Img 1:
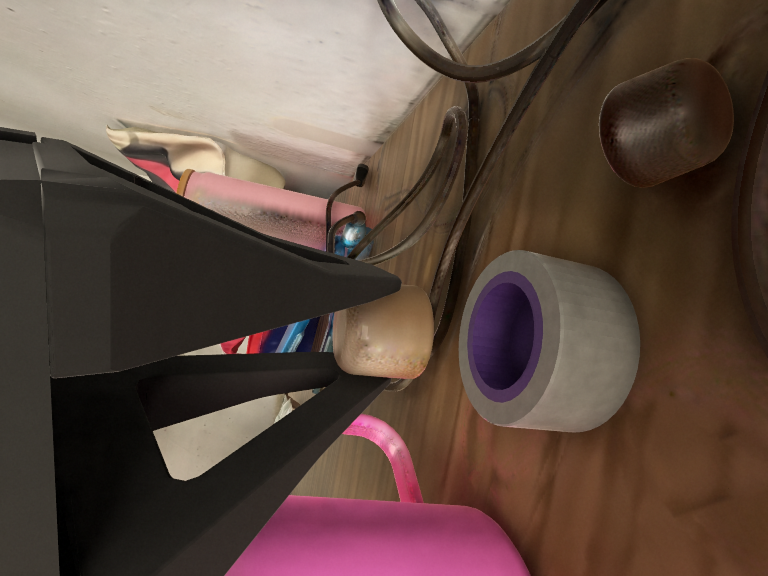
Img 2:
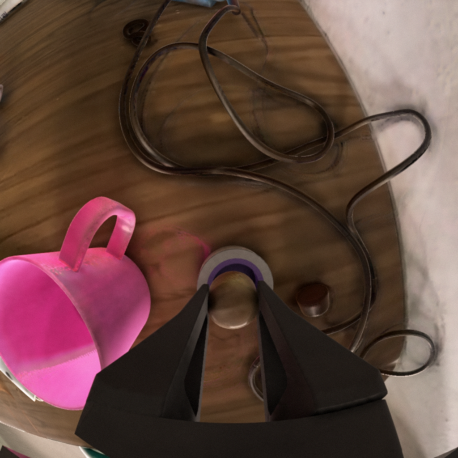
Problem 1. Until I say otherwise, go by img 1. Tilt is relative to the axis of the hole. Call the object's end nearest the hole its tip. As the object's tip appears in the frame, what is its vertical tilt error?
Tip tilted up

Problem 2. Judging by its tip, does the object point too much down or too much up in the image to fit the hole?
up

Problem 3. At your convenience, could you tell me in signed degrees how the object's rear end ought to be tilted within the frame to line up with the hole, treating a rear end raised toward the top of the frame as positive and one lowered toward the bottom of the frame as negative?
+4°

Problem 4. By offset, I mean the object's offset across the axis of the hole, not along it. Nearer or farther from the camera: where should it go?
nearer

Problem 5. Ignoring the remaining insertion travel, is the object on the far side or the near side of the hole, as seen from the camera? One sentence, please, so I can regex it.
It is on the far side.

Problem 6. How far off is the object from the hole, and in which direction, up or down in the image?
2.8 mm down

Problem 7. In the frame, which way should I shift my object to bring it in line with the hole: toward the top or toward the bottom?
top
